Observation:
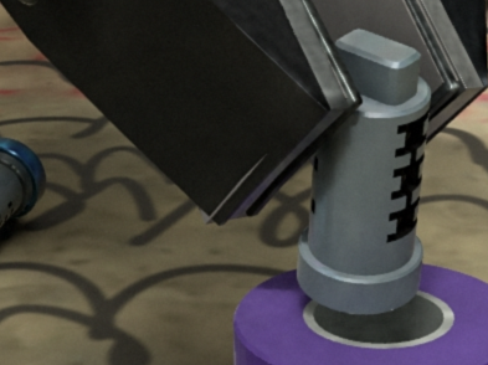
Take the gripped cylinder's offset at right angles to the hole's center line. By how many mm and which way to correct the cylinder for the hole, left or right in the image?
2.5 mm right

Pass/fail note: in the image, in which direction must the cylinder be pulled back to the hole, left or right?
Right

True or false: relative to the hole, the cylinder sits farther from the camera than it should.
True

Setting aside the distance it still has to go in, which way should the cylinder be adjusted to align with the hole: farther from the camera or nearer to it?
Nearer

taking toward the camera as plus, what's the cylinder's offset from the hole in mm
-1.3 mm

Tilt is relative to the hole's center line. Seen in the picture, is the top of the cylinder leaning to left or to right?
right

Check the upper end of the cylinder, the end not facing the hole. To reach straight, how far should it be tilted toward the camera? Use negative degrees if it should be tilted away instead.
-12°

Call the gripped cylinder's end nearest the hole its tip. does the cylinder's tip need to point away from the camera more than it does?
no

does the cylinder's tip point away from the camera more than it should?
yes
